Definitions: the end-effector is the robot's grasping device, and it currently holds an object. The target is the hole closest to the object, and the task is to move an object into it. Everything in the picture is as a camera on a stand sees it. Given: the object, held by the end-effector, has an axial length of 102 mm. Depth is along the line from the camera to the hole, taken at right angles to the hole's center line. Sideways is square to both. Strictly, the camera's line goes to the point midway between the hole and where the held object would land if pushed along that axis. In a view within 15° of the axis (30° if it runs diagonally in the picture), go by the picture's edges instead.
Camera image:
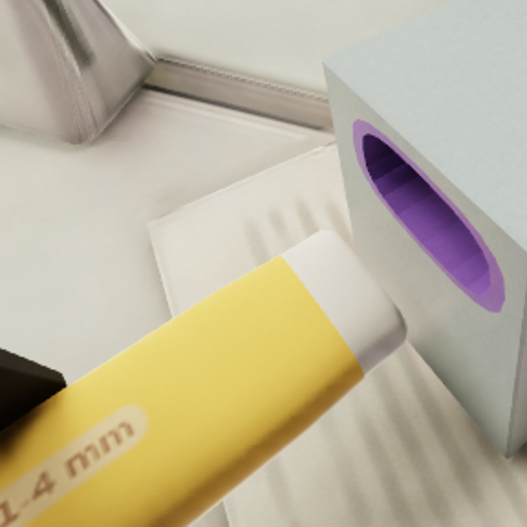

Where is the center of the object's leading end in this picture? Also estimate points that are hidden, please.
[368, 279]

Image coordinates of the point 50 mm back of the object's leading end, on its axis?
[54, 505]

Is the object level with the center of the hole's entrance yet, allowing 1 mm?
No

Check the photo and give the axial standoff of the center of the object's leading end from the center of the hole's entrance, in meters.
0.0076 m

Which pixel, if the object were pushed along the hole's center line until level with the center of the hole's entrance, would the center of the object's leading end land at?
[404, 255]

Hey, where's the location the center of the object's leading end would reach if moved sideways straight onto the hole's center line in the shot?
[380, 238]

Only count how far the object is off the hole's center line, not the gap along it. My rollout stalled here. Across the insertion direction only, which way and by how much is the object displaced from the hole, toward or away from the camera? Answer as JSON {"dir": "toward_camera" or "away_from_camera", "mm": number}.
{"dir": "away_from_camera", "mm": 18.8}

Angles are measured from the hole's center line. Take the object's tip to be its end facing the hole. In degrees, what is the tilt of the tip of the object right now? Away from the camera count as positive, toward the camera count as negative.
-4°

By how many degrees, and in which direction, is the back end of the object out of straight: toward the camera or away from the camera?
4°, away from the camera
